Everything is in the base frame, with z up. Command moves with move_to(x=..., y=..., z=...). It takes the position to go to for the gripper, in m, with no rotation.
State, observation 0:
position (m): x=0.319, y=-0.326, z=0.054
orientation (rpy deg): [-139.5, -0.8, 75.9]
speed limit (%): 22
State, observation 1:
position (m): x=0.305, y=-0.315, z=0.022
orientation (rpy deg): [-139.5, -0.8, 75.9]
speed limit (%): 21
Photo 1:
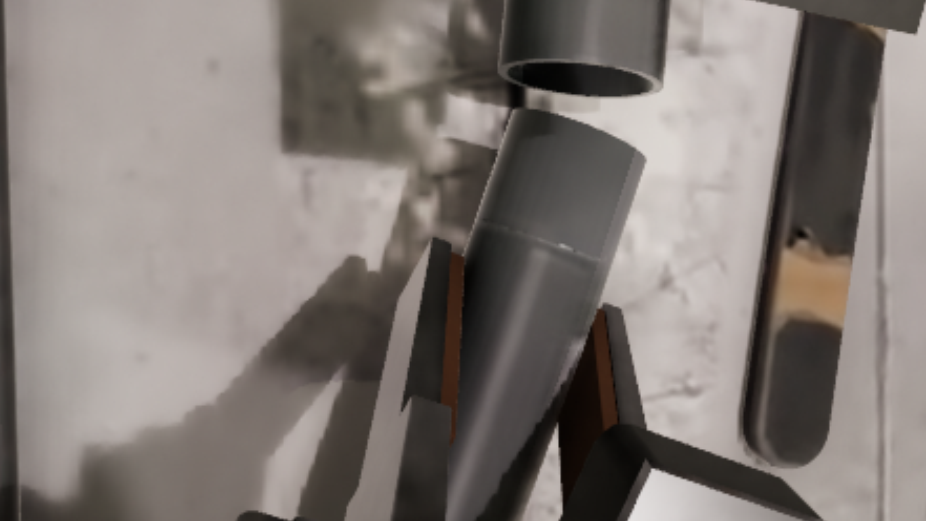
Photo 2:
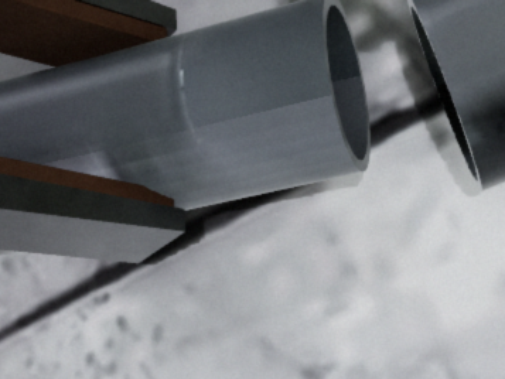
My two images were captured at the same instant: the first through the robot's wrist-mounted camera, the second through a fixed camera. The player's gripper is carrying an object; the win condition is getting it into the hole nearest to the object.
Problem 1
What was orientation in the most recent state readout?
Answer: [-139.5, -0.8, 75.9]
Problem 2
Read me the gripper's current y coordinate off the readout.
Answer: -0.315
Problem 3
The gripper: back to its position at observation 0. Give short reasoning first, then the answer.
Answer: Now at x=0.305, y=-0.315, z=0.022
Move by x=0.014, y=-0.011, z=0.032
x: 0.305 + 0.014 = 0.319
y: -0.315 - 0.011 = -0.326
z: 0.022 + 0.032 = 0.054
=> move_to(x=0.319, y=-0.326, z=0.054)
